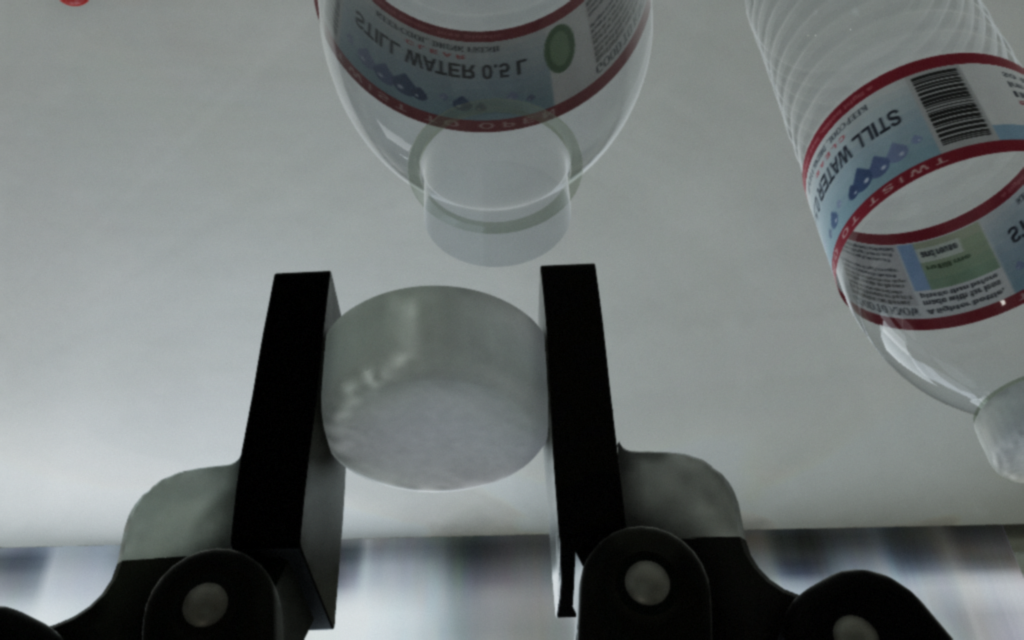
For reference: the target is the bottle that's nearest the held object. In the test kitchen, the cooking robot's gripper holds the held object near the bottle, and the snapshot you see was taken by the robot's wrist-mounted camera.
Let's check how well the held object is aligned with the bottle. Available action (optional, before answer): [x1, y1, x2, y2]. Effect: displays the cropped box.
[120, 0, 700, 580]
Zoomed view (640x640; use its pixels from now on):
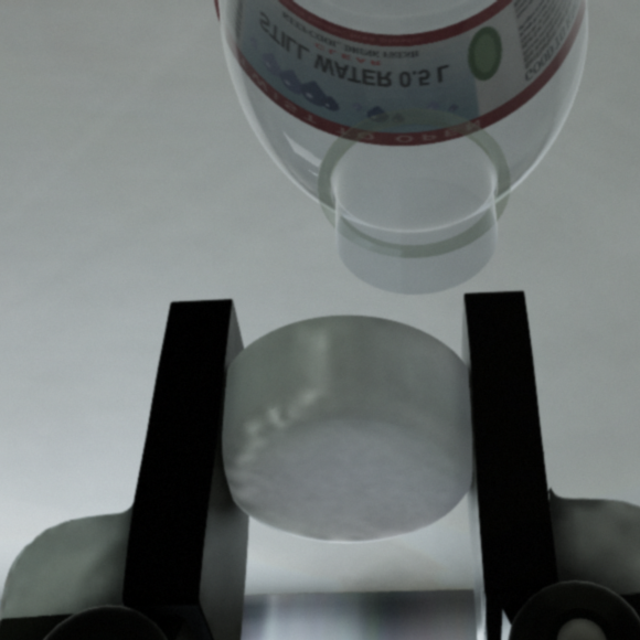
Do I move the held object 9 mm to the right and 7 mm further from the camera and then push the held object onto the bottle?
Yes. It's already straight, so go ahead.
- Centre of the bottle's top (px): (416,239)
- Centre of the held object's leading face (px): (349,396)
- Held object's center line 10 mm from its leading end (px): (348,470)
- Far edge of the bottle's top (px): (416,295)
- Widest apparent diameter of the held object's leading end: 252 px
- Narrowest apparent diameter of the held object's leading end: 155 px
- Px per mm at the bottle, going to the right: 7.3
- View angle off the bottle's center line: 44°
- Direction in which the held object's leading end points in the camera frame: [-0.04, -0.76, 0.65]
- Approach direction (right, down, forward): [-0.04, -0.77, 0.64]
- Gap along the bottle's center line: 32 mm
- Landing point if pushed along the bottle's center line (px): (351,204)
